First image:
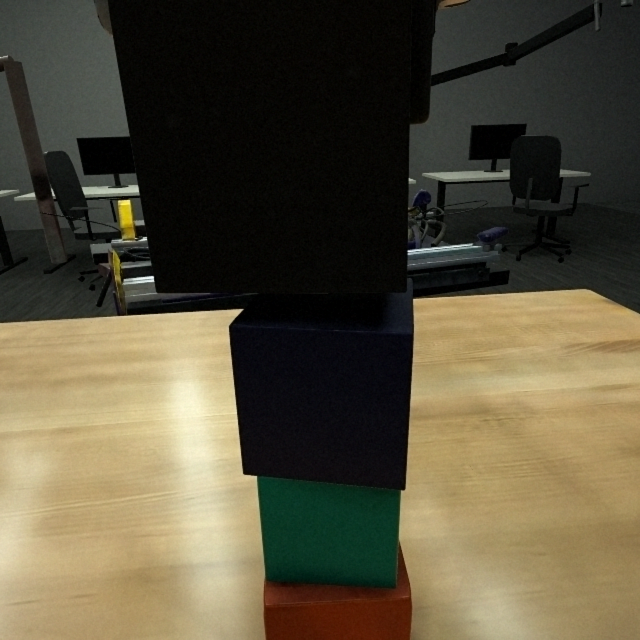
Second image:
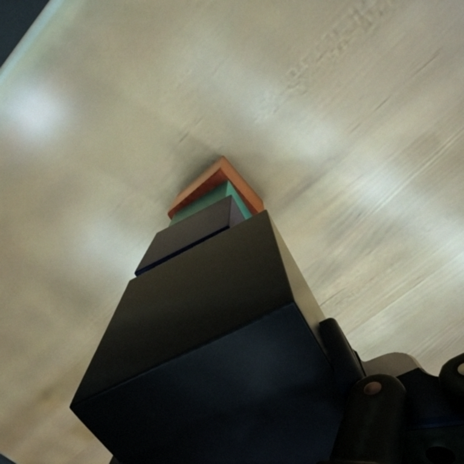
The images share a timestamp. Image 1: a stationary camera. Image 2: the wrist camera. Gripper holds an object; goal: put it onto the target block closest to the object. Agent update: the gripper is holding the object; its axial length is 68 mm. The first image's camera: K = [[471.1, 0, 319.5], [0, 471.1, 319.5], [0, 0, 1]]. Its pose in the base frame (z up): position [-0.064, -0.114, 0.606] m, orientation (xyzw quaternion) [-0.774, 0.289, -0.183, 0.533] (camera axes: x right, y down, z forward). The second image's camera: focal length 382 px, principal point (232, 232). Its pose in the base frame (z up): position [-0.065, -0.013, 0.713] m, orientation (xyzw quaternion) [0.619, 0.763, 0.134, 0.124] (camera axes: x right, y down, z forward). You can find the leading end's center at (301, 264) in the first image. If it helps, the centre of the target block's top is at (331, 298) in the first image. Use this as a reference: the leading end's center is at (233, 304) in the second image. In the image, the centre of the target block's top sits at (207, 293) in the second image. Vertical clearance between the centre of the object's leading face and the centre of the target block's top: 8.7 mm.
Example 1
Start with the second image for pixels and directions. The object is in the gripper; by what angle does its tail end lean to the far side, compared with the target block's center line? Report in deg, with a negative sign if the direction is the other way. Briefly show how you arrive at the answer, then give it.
Leading end at (233, 304)
50 mm back along its center line: (236, 390)
If it were straight, that would be at (230, 389)
The difference has a component of 0.9 px to the far side
At about 2.47 px/mm, that's 0.9 / 2.47 = 0.4 mm
Its tail end leans asin(0.4 / 50) = 0° that way
Final answer: 0
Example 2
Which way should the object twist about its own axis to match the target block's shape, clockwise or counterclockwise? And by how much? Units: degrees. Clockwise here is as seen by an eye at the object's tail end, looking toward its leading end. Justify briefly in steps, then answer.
Across its leading end, its midline runs from (169, 335) to (301, 272)
Matched to the target block, that would run from (169, 335) to (301, 272)
So it's rolled about 0°
Final answer: 0°
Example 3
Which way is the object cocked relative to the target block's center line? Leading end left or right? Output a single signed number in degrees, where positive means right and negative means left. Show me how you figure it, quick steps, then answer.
Leading end at (233, 304)
50 mm back along its center line: (236, 390)
If it were straight, that would be at (230, 389)
The difference has a component of 6.6 px right
At about 3.14 px/mm, that's 6.6 / 3.14 = 2.1 mm
Its tail end leans asin(2.1 / 50) = 2° that way, so its leading end points left
Final answer: -2
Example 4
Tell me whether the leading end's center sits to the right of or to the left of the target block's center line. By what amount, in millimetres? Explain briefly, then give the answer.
Leading end at (233, 304), target block at (207, 293)
Gap along the axis ≈ 8.7 mm
Pushed straight on, it lands at (233, 294)
Its miss has a component of 26.6 px right
Scale that way ≈ 2.17 px/mm
Offset = 26.6 / 2.17 = 12.3 mm
Final answer: right, 12.3 mm
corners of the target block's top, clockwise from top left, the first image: (274, 274), (413, 277), (415, 333), (225, 325)
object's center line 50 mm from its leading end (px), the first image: (290, 91)
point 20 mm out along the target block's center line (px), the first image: (330, 233)
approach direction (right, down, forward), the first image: [0.03, 0.93, 0.37]
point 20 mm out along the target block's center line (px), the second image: (203, 317)
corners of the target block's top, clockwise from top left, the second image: (132, 273), (229, 224), (280, 312), (188, 353)
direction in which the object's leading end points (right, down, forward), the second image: [-0.02, -0.37, 0.93]
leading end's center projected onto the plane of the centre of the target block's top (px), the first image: (302, 290)
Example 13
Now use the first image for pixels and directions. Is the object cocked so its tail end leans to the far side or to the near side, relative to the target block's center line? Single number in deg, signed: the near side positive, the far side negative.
-2
